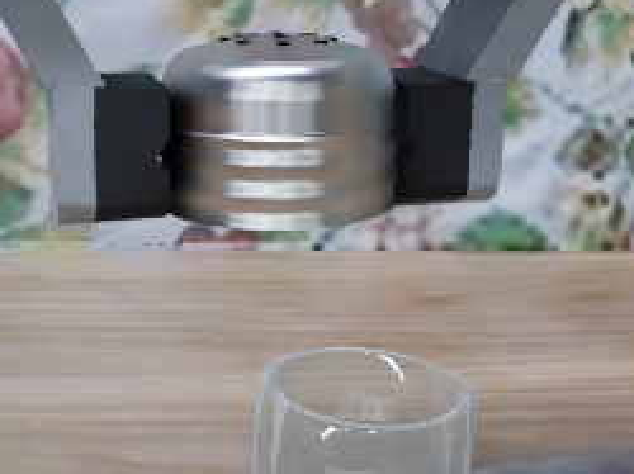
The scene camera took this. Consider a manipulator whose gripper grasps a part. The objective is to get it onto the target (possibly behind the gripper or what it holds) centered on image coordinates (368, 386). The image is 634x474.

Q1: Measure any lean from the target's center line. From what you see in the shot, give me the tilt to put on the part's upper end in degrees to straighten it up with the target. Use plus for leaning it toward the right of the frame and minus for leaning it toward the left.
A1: 4°

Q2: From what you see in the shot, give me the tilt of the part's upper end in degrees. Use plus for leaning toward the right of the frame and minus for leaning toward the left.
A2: -4°

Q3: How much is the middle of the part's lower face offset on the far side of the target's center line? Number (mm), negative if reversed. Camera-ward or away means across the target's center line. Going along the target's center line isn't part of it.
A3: 8

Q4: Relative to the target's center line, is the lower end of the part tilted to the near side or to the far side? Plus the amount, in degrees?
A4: 1 degree to the far side
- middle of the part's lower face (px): [277, 198]
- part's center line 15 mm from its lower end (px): [277, 89]
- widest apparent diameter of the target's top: 222 px
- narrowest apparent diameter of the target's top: 83 px
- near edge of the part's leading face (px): [268, 230]
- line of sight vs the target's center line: 68 degrees
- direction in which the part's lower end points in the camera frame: [-0.03, 0.96, 0.26]
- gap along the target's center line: 23 mm
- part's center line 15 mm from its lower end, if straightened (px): [286, 89]
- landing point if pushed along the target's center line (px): [266, 357]
